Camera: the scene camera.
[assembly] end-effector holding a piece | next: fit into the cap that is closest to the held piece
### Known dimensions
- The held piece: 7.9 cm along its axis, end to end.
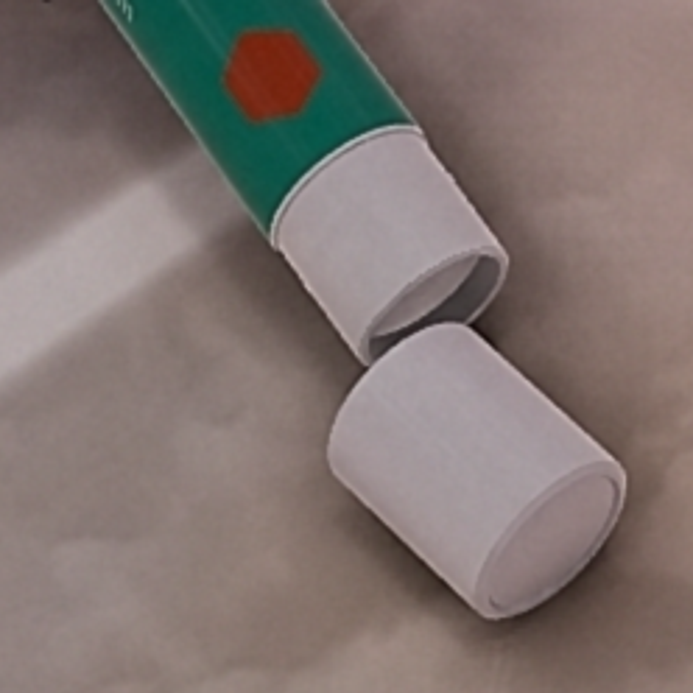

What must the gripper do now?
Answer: Swing the piece's back end 11.0° down in the image and 8.2° away from the camera, pivoting on its leading end. Move the piece 8.8 mm down in the image and 2.1 mm towards the camera. Then guide it straight in.
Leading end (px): [435, 311]
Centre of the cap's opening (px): [404, 404]
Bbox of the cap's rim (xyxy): [331, 328, 475, 477]
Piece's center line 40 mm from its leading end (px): [227, 24]
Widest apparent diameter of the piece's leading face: 181 px
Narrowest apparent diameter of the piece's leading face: 66 px
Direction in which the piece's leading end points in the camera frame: [0.53, 0.80, -0.28]
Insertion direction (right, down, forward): [0.61, 0.66, -0.44]
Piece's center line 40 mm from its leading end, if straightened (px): [197, 98]
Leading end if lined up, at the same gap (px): [368, 370]
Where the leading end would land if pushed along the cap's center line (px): [472, 344]
